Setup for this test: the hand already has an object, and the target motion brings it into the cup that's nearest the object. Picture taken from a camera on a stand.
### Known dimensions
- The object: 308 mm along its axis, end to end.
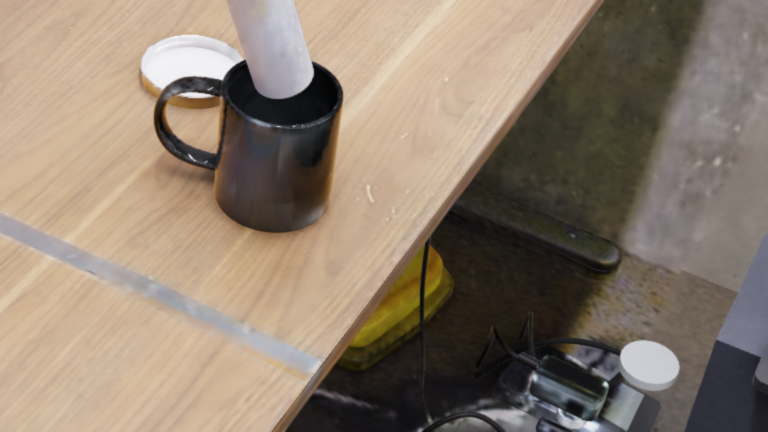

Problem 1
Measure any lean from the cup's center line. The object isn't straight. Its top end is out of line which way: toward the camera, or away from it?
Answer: toward
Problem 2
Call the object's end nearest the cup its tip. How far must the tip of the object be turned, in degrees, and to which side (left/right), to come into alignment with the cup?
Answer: 17 degrees, left
